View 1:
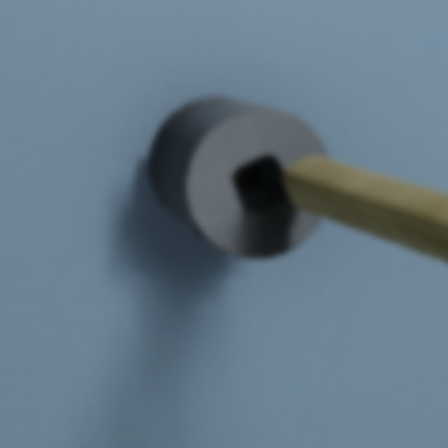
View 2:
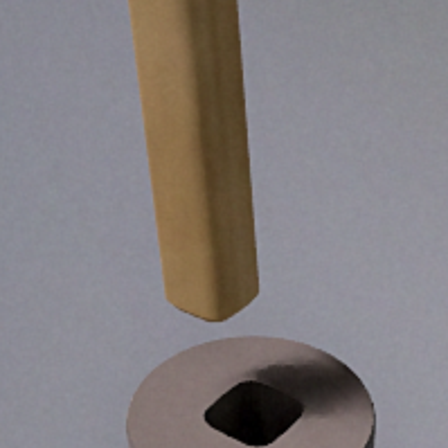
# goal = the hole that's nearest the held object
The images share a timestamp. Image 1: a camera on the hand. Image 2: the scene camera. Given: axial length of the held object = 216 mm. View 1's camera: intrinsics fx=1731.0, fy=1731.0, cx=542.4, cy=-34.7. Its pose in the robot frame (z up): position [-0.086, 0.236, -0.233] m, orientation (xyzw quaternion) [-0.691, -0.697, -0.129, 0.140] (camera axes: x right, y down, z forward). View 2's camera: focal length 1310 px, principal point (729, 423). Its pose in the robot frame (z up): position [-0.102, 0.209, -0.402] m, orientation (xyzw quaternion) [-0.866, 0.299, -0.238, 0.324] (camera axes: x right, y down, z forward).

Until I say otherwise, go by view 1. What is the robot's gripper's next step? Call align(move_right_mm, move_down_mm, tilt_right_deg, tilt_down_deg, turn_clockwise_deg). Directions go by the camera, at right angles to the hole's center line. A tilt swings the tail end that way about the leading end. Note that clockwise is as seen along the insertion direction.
align(-3.9, 1.6, -5, -1, 0)
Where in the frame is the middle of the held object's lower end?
(305, 180)
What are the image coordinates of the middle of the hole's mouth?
(261, 184)
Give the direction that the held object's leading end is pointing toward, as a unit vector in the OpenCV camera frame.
[-0.46, 0.00, 0.89]
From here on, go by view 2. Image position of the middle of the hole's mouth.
(254, 413)
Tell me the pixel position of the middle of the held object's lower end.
(213, 301)
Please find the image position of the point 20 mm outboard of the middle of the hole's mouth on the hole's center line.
(248, 255)
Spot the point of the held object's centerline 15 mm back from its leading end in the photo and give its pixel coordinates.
(199, 160)
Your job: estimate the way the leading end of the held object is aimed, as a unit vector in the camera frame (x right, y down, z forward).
[-0.16, 0.76, 0.63]
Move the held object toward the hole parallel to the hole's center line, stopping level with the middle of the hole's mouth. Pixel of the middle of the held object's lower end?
(219, 395)
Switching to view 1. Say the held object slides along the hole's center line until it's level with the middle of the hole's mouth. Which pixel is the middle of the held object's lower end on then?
(285, 173)
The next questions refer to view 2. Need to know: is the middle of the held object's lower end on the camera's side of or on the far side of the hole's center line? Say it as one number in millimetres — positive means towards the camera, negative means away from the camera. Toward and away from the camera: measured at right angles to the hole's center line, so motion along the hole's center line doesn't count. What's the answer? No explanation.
-2.8
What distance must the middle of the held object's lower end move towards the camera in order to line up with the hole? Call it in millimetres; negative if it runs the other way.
2.8
